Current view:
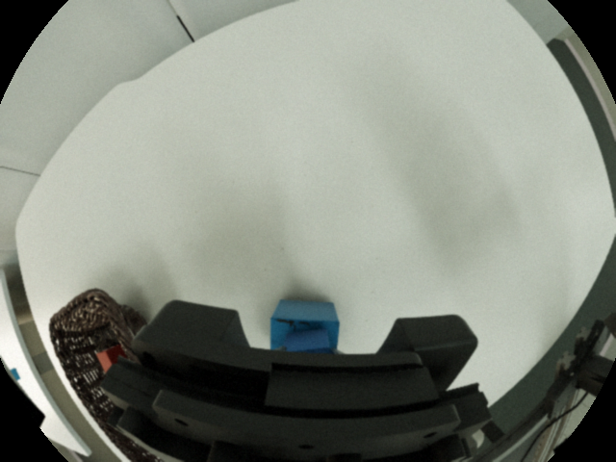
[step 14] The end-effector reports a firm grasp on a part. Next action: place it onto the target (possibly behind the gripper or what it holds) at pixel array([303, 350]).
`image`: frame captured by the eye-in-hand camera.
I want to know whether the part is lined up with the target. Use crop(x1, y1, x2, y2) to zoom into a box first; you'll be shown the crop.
crop(240, 270, 380, 410)
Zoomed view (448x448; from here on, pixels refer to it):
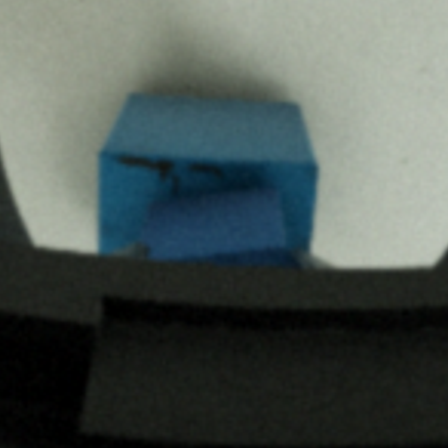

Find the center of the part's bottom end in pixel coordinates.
(221, 249)

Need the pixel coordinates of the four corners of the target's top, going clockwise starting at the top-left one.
(97, 151), (320, 164), (300, 343), (96, 330)

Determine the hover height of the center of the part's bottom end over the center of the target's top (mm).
0.4 mm

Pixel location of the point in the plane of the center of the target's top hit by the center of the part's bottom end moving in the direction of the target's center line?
(221, 248)

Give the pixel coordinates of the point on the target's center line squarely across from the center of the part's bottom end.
(202, 256)

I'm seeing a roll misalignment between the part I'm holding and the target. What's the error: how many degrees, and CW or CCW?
11.4° CCW

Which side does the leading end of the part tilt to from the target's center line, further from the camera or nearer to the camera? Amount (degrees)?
nearer, 0.6°

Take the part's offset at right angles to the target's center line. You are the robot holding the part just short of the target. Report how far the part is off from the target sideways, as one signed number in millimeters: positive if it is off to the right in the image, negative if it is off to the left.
+4.2 mm

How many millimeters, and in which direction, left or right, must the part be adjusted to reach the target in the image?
4.2 mm, left

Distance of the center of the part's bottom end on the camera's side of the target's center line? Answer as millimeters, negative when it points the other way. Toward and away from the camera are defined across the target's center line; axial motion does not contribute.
2.4

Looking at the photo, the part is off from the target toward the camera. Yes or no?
Yes

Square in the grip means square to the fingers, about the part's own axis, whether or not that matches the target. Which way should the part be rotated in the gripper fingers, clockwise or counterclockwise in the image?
Clockwise
